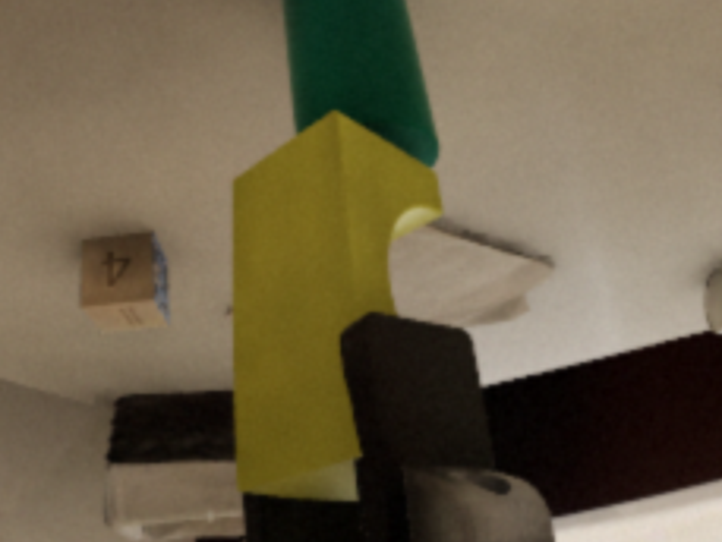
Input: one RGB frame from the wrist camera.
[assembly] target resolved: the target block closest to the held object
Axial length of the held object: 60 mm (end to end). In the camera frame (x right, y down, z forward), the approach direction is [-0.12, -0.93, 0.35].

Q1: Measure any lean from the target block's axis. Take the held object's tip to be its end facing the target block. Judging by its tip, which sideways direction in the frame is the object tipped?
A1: Right

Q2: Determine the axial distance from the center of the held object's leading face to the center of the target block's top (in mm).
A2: 3.4 mm

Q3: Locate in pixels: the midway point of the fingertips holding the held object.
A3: x=348, y=363

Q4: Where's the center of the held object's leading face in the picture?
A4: x=334, y=175

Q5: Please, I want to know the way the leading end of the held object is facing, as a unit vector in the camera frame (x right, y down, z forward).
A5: [-0.08, -0.91, 0.42]

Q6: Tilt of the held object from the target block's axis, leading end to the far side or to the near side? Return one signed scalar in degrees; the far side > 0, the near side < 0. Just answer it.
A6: 4

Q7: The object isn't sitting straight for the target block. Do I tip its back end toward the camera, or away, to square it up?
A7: Away

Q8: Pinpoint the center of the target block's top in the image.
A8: x=370, y=162

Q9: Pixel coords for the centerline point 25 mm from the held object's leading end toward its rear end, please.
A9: x=344, y=289

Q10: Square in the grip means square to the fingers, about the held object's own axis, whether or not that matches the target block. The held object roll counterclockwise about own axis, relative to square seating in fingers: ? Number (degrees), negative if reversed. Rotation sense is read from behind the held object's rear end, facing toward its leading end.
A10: -12

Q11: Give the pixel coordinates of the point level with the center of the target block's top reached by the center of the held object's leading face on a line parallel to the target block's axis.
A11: x=332, y=161

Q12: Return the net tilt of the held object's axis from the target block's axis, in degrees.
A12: 5°
